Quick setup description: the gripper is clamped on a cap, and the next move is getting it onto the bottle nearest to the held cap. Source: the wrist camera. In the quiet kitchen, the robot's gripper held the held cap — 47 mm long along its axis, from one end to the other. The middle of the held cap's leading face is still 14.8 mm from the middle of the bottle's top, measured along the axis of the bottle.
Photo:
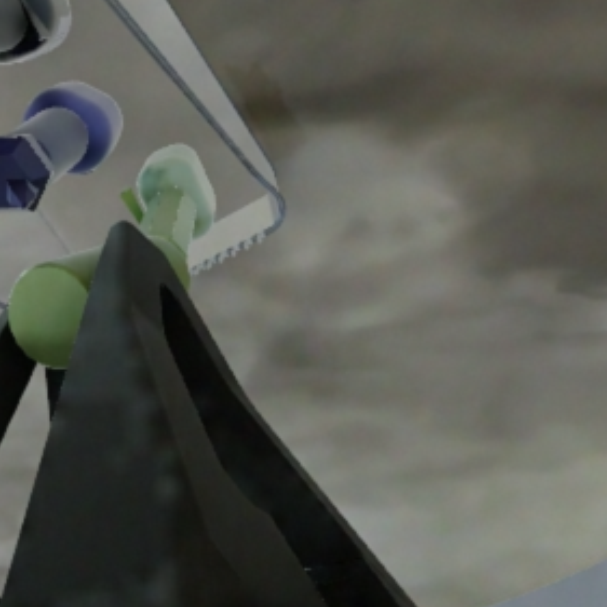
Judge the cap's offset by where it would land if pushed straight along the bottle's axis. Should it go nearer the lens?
No
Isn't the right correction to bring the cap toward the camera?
No
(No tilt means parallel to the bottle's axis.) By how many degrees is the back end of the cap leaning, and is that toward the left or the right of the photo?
17°, toward the left.
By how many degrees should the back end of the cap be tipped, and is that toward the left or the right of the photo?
17°, toward the right.
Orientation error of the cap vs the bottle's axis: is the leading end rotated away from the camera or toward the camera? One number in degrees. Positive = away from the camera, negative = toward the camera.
11
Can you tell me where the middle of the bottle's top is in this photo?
[157, 262]
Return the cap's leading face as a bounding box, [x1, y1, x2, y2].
[109, 234, 191, 320]
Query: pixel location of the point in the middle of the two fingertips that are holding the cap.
[93, 263]
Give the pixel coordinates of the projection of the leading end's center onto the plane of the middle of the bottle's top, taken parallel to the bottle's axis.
[155, 253]
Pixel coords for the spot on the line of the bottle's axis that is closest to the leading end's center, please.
[150, 286]
